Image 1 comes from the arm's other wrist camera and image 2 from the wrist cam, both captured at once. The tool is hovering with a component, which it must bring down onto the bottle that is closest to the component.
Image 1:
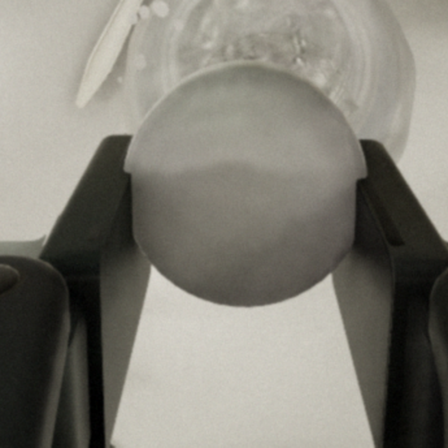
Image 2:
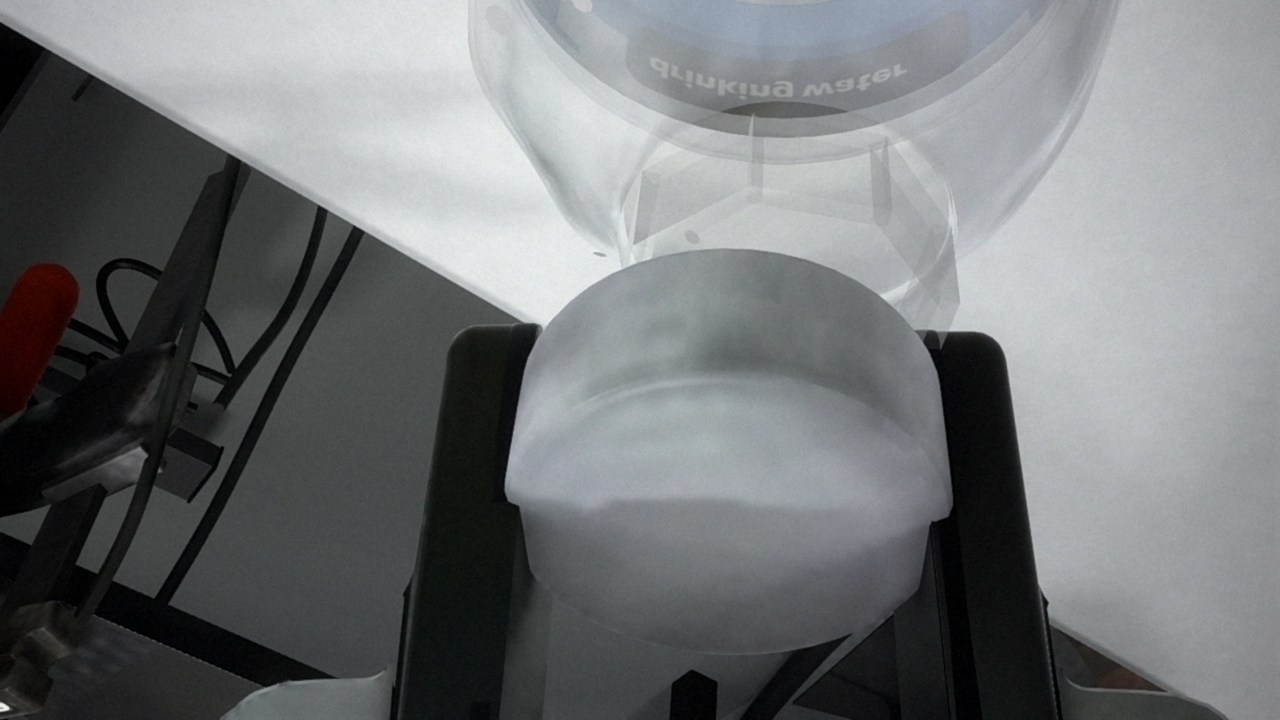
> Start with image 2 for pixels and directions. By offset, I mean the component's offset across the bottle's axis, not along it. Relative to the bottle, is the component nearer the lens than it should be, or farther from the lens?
Farther
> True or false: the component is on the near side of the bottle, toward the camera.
False
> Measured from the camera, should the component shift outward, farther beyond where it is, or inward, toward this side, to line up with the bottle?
Inward
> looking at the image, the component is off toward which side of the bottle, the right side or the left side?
the left side
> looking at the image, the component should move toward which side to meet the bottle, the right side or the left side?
the right side
